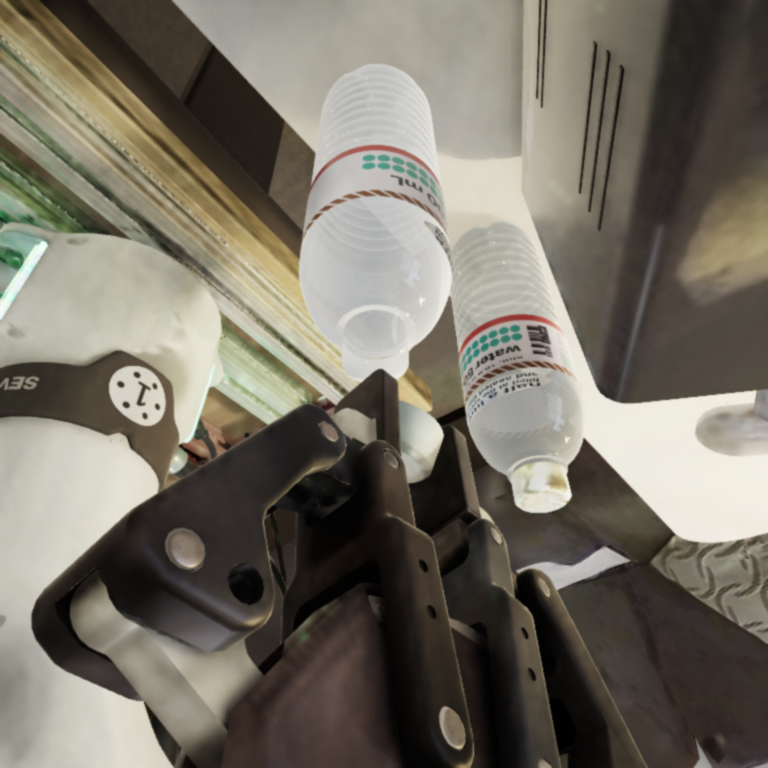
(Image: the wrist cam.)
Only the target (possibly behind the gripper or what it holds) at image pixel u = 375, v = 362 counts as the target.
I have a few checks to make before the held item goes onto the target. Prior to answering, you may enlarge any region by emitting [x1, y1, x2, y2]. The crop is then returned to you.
[270, 290, 490, 510]
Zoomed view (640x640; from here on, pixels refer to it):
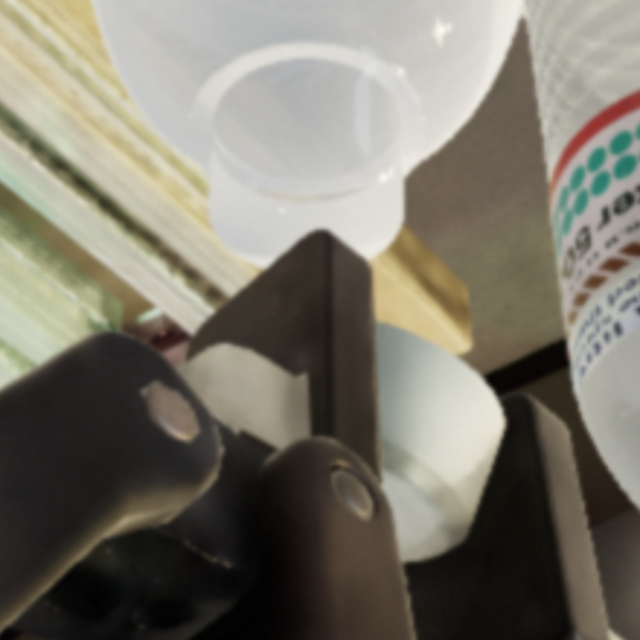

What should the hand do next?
Tilt the held item's rear end 21° to the right and 5° nearer to the camera, pivoting on its leading end. Shift the held item 8.7 mm to the left and 2.8 mm further from the camera. Then guide it straight on.

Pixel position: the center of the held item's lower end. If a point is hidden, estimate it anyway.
[385, 391]

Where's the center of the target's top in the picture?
[306, 212]

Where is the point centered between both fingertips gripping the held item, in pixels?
[383, 375]

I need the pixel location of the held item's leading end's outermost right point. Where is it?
[504, 428]

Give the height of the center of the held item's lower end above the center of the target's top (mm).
29.2 mm

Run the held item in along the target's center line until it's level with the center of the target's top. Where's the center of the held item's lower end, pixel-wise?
[378, 195]
